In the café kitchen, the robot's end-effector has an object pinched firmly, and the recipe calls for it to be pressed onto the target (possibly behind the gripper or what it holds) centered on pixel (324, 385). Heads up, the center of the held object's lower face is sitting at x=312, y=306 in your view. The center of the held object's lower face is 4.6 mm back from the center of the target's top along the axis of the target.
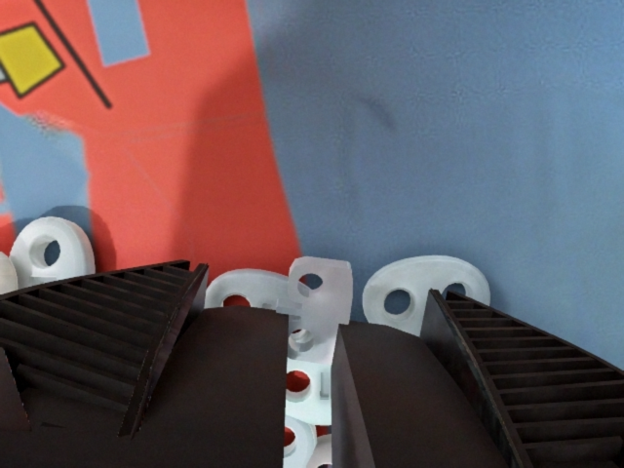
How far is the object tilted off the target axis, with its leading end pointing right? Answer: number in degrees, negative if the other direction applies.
+2

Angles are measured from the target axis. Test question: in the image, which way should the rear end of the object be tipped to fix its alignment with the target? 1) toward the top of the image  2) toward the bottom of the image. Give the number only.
1

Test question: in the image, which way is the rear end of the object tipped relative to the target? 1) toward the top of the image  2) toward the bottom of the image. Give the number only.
2

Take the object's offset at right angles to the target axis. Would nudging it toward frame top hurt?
Yes
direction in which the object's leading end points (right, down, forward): [0.01, -0.34, 0.94]
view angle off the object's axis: 26°
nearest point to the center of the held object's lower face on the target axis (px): x=325, y=393
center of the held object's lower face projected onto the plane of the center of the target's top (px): x=312, y=301
